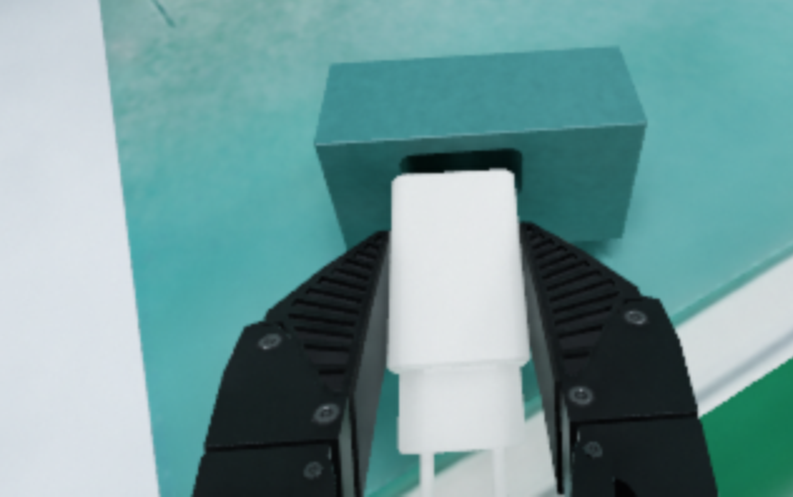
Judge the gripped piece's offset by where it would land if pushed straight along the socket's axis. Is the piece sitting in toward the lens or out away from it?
in

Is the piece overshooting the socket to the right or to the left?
left

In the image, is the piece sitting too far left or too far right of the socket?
Left

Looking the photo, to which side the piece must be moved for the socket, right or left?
Right

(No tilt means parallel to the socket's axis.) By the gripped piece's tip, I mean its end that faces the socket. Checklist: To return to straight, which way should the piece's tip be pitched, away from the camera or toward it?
The tip should be pitched 18° away from the camera.
